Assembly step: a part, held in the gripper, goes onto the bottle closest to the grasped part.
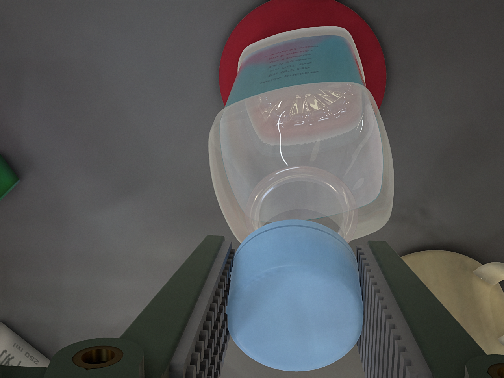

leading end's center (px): (294, 272)
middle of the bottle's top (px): (301, 218)
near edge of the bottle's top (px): (302, 166)
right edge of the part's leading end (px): (358, 273)
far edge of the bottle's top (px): (300, 265)
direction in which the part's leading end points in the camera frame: [0.07, -0.47, 0.88]
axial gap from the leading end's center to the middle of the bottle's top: 30.4 mm
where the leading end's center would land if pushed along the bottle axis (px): (295, 213)
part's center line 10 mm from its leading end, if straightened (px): (293, 297)

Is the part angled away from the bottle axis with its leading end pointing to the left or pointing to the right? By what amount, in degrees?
left, 1°

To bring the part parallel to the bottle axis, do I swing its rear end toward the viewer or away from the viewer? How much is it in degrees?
toward, 1°

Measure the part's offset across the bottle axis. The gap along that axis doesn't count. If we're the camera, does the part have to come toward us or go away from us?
away from us

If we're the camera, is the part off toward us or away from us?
toward us
